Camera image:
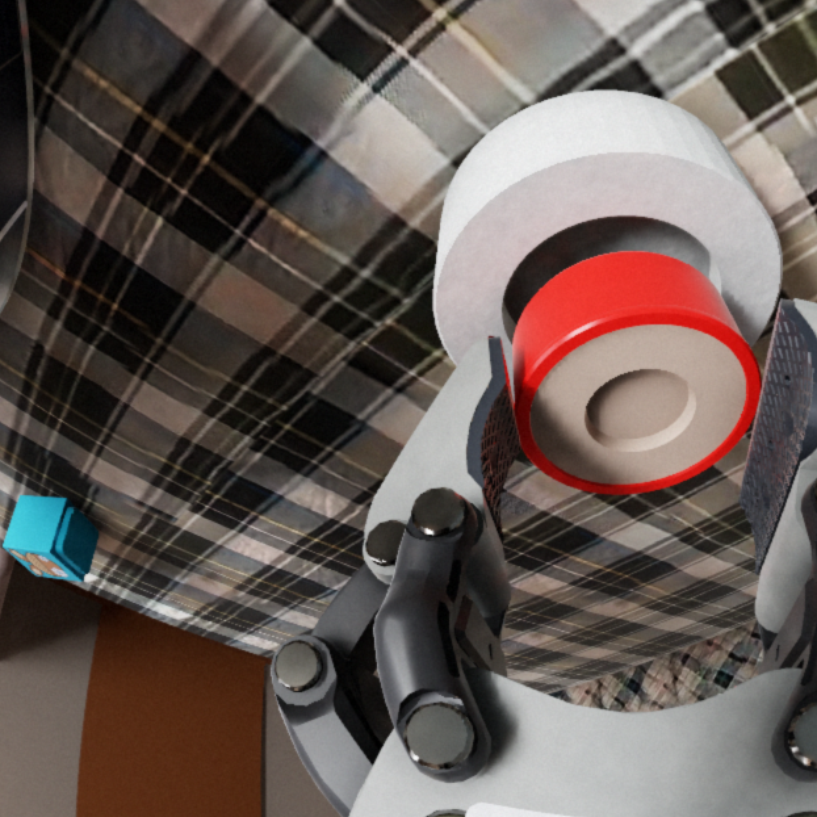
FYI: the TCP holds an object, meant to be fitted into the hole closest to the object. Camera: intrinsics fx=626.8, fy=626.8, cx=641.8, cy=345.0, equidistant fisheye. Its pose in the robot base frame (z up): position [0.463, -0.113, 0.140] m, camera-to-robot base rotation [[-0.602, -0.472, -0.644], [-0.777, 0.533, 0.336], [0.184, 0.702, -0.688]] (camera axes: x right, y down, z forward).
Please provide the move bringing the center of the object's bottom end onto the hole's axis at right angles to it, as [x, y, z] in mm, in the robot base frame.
[5.1, -2.8, 0.0]
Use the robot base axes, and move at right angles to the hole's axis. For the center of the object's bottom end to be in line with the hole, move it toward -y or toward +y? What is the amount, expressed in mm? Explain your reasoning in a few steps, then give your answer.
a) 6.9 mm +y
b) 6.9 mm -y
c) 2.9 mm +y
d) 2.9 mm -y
Move to the right ≈ -0.1 mm, along [-0.50, -0.87, 0.00]
Move further from the camera ≈ -5.9 mm, along [-0.87, 0.50, 0.00]
y: -0.1 × -0.87 + -5.9 × 0.5 = -2.9 mm
So: d
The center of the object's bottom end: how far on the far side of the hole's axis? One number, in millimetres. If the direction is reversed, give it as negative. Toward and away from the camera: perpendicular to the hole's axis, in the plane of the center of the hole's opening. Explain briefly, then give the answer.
Leading end at [622, 343], hole at [613, 309]
Gap along the axis ≈ 6.1 mm
Pushed straight in, it lands at [618, 326]
Its miss has a component of 17.7 px further from the camera
Scale that way ≈ 3.02 px/mm
Offset = 17.7 / 3.02 = 5.9 mm
So: 5.9
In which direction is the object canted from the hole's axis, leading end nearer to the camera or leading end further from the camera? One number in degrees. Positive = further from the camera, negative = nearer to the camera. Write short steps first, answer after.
If it were straight, the object would be seen about 46° from end-on
It's seen about 39° from end-on
Its back end leans 46 - 39 = 7° nearer to the camera, so its leading end points further from the camera
So: 7
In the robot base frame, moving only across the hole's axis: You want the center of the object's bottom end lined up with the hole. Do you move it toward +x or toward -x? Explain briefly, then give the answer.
Move to the right ≈ -0.1 mm, along [-0.50, -0.87, 0.00]
Move further from the camera ≈ -5.9 mm, along [-0.87, 0.50, 0.00]
x: -0.1 × -0.5 + -5.9 × -0.87 = 5.2 mm
So: +x
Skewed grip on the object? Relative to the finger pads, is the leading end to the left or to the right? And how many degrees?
11° left
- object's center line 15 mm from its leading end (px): [633, 385]
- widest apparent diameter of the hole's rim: 222 px
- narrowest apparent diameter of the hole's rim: 164 px
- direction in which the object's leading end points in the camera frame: [-0.19, -0.61, 0.77]
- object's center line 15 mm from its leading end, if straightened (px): [633, 391]
